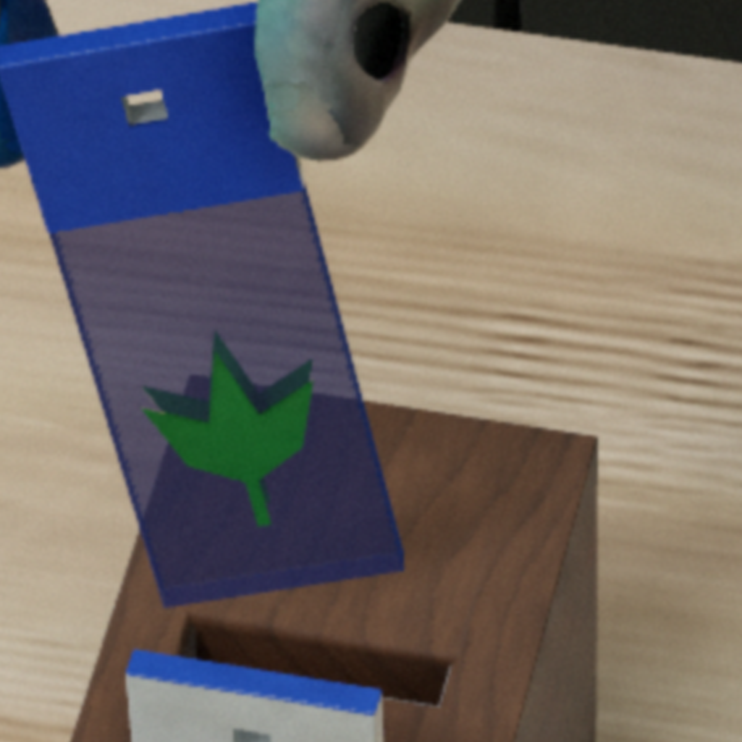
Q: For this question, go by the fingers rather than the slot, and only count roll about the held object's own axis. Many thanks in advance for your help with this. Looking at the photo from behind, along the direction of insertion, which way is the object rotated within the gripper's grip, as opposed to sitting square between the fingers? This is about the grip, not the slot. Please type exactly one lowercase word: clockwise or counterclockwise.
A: counterclockwise
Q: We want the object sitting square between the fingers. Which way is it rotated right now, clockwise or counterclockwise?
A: Right now it's rotated counterclockwise, by 14.9°.
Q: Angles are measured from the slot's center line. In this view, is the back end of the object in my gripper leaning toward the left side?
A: Yes
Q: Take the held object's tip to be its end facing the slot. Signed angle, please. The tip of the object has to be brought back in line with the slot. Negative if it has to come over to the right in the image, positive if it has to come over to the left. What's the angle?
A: 9.3°
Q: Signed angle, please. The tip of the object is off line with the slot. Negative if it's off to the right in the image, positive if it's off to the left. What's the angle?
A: -9.3°
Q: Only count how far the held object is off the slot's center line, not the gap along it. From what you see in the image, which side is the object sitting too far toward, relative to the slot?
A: The left
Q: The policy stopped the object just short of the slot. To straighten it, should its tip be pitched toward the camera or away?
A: Its tip should be pitched away from the camera.
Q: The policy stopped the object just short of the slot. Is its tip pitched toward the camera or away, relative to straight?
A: Its tip is pitched toward the camera.
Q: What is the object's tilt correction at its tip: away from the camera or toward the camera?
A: The tip needs 6.4° away from the camera.
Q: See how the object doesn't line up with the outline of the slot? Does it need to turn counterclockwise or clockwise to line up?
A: clockwise
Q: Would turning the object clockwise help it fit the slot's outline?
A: Yes.
